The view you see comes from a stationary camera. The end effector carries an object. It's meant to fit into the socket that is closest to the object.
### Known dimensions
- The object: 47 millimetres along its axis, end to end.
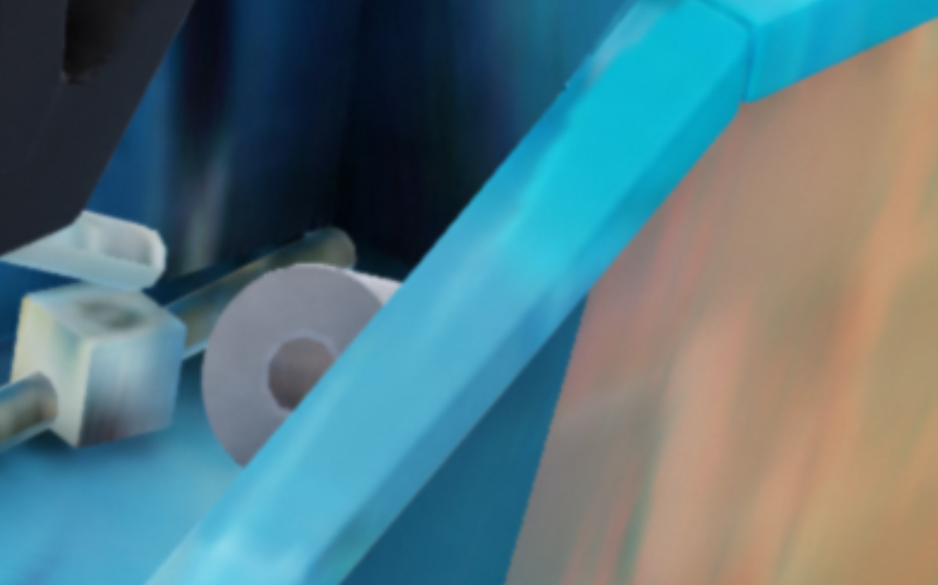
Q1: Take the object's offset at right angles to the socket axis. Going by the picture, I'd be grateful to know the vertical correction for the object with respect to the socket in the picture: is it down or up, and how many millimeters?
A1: Down, 6.4 mm

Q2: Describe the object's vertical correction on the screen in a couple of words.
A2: Move it down
